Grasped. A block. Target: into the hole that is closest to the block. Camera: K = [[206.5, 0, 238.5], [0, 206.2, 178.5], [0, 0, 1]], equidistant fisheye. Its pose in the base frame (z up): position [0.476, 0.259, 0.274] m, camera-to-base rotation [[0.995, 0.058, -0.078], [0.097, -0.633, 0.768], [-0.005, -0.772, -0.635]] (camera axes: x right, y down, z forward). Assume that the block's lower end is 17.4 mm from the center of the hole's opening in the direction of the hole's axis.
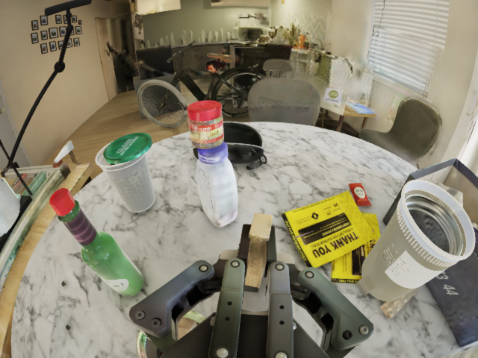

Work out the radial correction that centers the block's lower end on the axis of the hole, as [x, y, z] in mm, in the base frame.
[-2.9, 4.4, 0.0]

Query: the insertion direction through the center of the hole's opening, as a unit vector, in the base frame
[0.00, 0.00, -1.00]

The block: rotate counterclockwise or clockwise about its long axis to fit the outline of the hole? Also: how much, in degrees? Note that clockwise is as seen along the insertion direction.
7 degrees counterclockwise

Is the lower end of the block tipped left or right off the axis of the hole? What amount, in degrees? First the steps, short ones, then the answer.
Lower end at [254, 276]
50 mm back along its center line: [258, 246]
If it were straight, that would be at [257, 252]
The difference has a component of 0.1 px right
At about 1.23 px/mm, that's 0.1 / 1.23 = 0.1 mm
Its tail end leans asin(0.1 / 50) = 0° that way
=> 0 degrees

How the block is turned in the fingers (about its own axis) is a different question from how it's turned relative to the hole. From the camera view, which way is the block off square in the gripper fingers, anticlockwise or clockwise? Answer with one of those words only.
clockwise

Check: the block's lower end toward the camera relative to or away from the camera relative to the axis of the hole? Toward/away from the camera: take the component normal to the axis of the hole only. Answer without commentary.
Toward

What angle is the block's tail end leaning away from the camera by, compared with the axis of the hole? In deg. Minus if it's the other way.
7

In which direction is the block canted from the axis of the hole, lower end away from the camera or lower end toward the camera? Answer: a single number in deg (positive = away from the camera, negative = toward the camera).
-7

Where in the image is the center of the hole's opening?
[251, 278]

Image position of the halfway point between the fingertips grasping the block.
[258, 233]

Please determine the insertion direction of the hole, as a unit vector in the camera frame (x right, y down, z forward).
[0.00, 0.77, 0.64]

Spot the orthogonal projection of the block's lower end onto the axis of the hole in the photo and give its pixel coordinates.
[251, 272]

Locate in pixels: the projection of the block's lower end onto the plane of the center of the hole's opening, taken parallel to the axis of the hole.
[253, 282]
